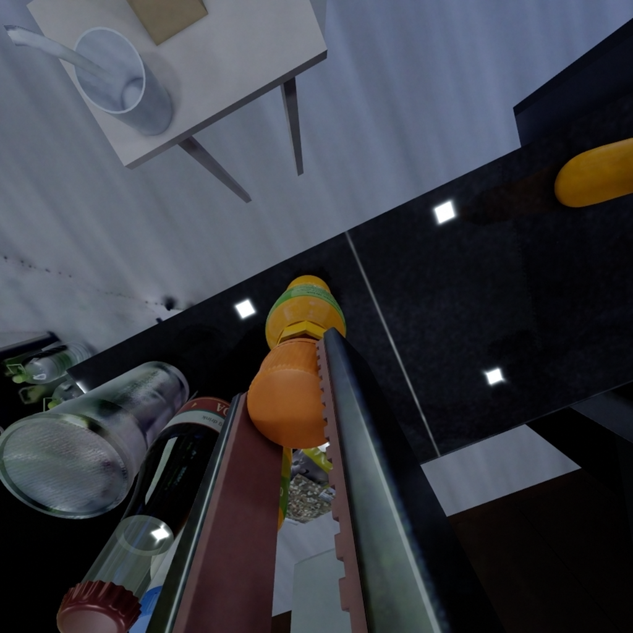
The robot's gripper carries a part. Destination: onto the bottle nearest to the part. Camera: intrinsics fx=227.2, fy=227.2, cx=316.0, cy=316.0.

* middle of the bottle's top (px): (303, 360)
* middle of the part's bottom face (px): (304, 378)
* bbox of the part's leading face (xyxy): [262, 338, 348, 415]
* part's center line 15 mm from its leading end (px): (295, 405)
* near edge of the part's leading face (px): (306, 338)
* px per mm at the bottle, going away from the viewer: 2.2
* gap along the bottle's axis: 11 mm
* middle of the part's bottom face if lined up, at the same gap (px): (302, 374)
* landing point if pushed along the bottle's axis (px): (305, 364)
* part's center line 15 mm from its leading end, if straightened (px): (303, 404)

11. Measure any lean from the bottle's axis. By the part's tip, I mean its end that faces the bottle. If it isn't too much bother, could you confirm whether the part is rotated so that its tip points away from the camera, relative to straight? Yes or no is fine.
No

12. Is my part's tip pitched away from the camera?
No.

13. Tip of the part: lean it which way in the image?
Left

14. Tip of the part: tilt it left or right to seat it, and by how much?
Left by 8°

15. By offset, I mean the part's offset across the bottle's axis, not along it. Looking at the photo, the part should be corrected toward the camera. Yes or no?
Yes

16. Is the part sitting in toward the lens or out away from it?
out
